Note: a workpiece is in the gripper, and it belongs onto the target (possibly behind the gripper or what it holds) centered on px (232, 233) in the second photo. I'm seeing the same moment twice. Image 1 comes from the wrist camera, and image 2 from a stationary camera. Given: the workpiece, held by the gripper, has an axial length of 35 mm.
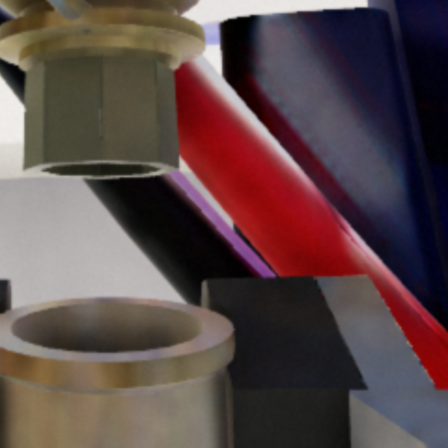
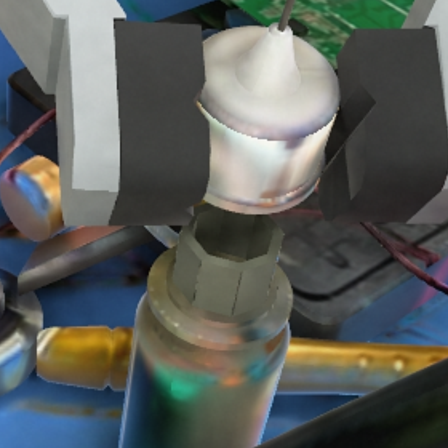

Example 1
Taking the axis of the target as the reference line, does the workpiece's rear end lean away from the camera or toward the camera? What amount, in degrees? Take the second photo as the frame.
10° toward
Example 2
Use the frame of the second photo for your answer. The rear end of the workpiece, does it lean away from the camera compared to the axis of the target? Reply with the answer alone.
No
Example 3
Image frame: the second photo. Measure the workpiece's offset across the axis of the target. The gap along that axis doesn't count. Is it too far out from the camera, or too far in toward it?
Too far out from the camera, 3 mm.
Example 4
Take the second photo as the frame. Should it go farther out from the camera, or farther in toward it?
Farther in toward the camera, 3 mm.
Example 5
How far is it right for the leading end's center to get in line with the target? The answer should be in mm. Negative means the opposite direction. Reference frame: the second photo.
+1
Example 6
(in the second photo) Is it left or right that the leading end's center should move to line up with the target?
Right
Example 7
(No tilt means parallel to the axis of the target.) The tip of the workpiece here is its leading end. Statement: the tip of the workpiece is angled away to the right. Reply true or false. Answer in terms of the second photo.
false
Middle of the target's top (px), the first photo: [101, 170]
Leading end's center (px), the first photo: [107, 325]
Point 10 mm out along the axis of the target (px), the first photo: [103, 306]
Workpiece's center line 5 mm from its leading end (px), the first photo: [108, 402]
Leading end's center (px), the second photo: [244, 150]
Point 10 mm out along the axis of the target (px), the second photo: [245, 172]
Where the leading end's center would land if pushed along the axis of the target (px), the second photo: [230, 219]
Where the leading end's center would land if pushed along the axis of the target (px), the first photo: [104, 166]
